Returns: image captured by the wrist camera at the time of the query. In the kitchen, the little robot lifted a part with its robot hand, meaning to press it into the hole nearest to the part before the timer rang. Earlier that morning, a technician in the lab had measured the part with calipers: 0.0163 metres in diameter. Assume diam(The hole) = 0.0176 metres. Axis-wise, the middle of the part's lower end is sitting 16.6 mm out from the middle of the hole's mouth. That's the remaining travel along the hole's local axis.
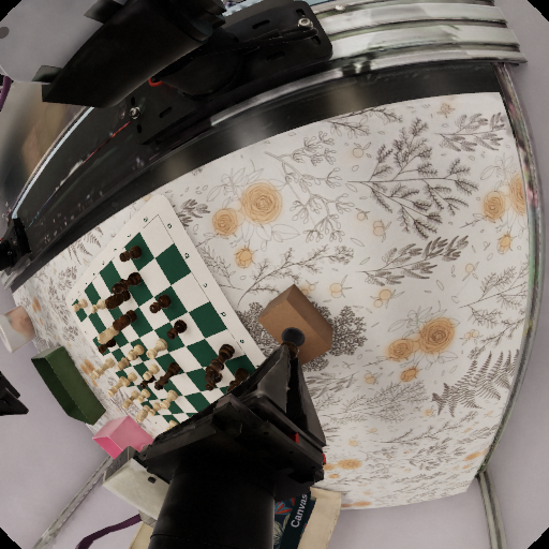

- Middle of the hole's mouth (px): (293, 337)
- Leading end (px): (289, 348)
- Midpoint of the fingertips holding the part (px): (277, 361)
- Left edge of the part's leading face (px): (280, 344)
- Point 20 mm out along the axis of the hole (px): (288, 350)
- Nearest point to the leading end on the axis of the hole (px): (289, 348)
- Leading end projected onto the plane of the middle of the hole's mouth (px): (293, 337)
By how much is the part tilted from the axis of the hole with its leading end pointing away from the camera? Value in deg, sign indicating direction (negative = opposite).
-9
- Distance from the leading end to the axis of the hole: 0.2 mm
